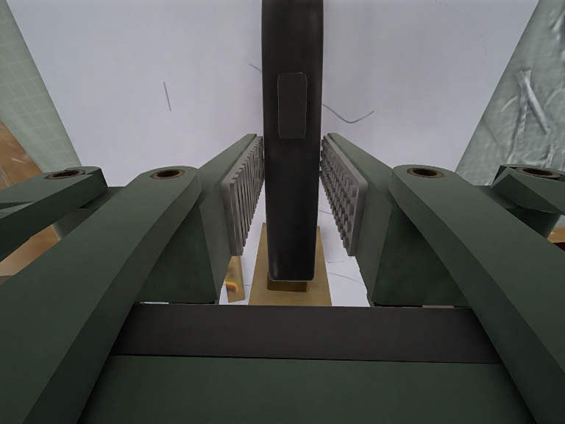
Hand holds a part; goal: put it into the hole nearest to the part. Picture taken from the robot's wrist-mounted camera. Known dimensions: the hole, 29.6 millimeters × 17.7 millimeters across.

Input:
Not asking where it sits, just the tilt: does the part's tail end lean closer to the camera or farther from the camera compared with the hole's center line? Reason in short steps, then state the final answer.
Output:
If it were straight, the part would be seen about 42° from end-on
It's seen about 49° from end-on
Its tail end leans 49 - 42 = 7° farther from the camera, so its leading end points closer to the camera
So: Farther
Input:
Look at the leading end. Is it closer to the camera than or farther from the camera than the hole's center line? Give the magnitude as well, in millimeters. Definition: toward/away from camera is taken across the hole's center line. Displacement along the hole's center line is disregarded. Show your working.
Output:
Leading end at [291, 273], hole at [287, 280]
Gap along the axis ≈ 9.5 mm
Pushed straight in, it lands at [290, 282]
Its miss has a component of 1.7 px closer to the camera
Scale that way ≈ 1.17 px/mm
Offset = 1.7 / 1.17 = 1.5 mm
So: Closer, 1.5 mm
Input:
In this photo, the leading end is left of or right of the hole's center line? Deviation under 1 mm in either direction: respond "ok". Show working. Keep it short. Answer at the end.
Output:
Leading end at [291, 273], hole at [287, 280]
Gap along the axis ≈ 9.5 mm
Pushed straight in, it lands at [290, 282]
Its miss has a component of 2.8 px right
Scale that way ≈ 1.46 px/mm
Offset = 2.8 / 1.46 = 1.9 mm
So: Right
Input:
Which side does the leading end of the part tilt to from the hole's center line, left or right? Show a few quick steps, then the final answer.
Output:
Leading end at [291, 273]
50 mm back along its center line: [291, 204]
If it were straight, that would be at [297, 210]
The difference has a component of 6.5 px left
At about 1.81 px/mm, that's 6.5 / 1.81 = 3.6 mm
Its tail end leans asin(3.6 / 50) = 4° that way, so its leading end points right
So: Right
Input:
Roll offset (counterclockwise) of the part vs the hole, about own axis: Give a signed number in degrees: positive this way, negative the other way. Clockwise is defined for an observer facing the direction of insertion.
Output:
0
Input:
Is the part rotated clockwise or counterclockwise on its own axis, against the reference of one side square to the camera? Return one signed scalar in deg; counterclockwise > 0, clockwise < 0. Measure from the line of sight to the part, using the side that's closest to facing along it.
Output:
1
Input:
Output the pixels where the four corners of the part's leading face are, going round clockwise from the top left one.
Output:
[270, 264], [311, 265], [314, 282], [269, 282]
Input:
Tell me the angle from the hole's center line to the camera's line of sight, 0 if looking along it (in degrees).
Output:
40°
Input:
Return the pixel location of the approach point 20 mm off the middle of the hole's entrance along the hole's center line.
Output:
[289, 259]
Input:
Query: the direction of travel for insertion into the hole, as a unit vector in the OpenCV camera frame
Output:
[-0.04, 0.83, 0.56]
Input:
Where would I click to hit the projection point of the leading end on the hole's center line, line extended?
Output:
[288, 271]
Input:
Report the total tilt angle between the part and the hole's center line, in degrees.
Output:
8°
